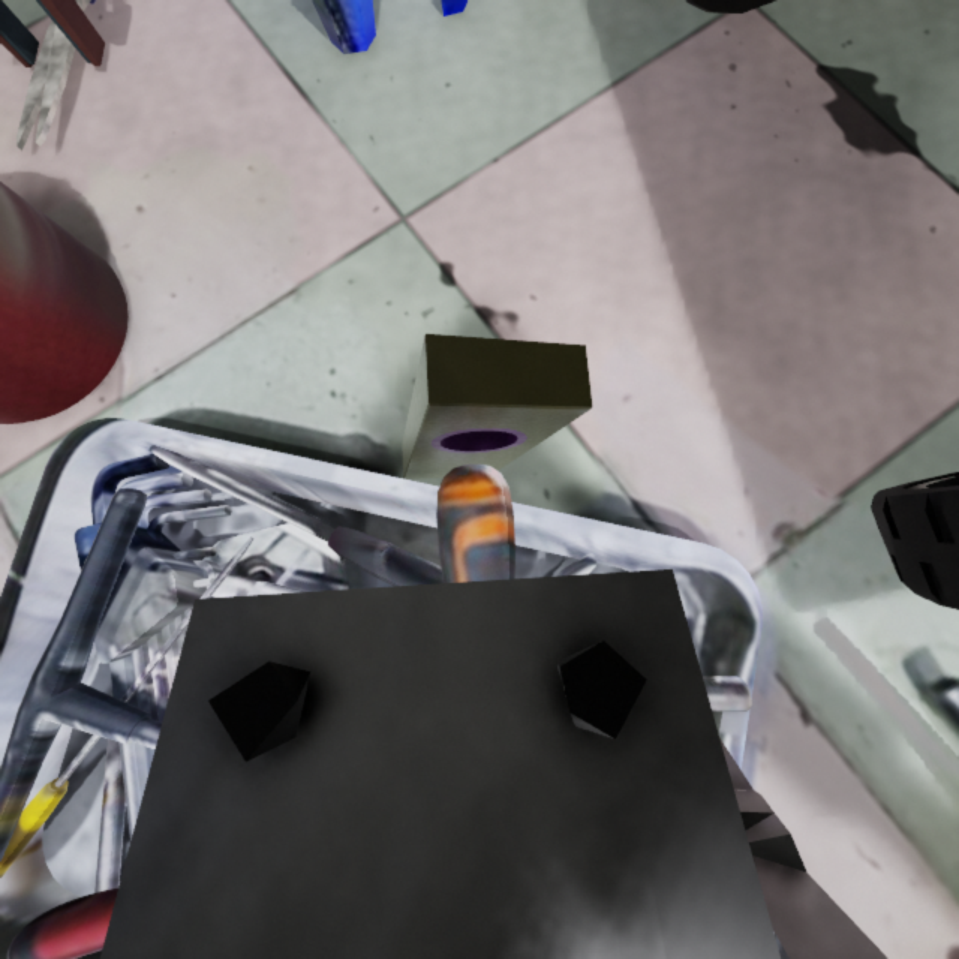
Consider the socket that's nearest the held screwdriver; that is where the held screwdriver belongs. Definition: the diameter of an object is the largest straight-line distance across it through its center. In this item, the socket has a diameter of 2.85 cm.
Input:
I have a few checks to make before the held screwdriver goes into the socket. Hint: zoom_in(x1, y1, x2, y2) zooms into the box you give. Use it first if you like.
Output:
zoom_in(350, 380, 570, 600)
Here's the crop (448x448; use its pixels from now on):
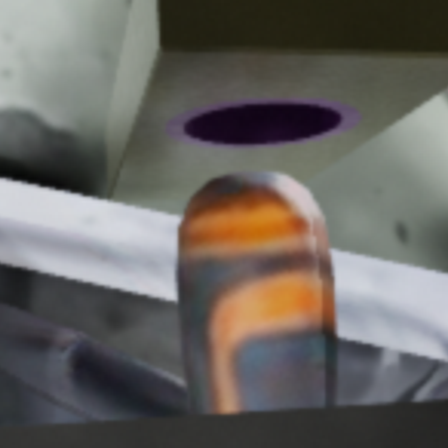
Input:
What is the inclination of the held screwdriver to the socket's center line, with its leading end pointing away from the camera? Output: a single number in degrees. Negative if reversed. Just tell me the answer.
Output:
-7
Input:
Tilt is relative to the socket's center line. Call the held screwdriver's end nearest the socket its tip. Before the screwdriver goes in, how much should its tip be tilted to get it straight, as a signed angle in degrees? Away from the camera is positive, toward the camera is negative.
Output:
+7°
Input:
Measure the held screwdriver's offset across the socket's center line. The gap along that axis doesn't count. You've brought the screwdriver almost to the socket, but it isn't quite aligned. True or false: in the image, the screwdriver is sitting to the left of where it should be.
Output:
True
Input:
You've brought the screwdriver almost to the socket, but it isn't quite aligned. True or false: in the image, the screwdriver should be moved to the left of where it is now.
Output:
False
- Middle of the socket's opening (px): (262, 125)
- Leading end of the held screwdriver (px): (248, 172)
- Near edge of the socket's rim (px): (262, 103)
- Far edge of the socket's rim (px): (263, 144)
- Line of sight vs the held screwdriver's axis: 85°
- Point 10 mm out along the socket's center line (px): (266, 180)
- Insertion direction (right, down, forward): [-0.06, -0.99, 0.16]
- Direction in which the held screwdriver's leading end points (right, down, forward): [-0.06, -1.00, 0.04]
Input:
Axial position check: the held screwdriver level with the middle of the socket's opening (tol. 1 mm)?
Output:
No
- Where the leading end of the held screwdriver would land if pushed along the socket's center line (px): (245, 126)
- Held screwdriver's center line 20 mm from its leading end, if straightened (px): (255, 284)
